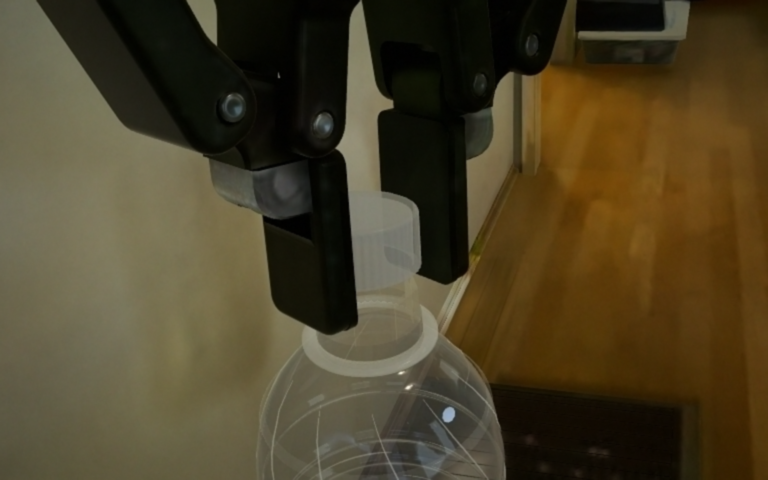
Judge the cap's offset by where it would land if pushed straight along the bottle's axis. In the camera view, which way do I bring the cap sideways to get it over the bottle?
To the right
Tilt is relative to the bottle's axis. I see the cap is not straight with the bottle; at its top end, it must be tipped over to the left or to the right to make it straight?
It must be tipped to the left.
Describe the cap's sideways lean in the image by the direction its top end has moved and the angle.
Right, 2°
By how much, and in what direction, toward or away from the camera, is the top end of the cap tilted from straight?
7° away from the camera
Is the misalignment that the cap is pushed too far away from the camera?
Yes
